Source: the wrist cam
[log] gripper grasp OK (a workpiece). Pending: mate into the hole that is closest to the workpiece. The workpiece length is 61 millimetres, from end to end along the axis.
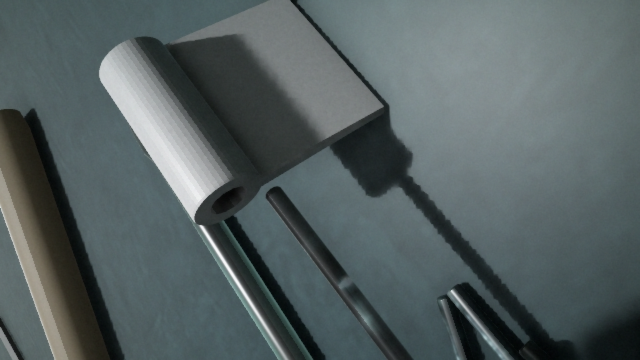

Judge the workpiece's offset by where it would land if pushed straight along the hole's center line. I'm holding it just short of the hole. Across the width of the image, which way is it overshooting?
To the right.
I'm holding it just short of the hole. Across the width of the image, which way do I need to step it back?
To the left.
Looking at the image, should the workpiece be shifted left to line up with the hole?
Yes
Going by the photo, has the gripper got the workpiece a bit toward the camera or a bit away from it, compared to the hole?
A bit away from the camera, 2.4 mm.
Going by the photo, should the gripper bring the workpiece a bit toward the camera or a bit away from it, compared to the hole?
A bit toward the camera, 2.4 mm.
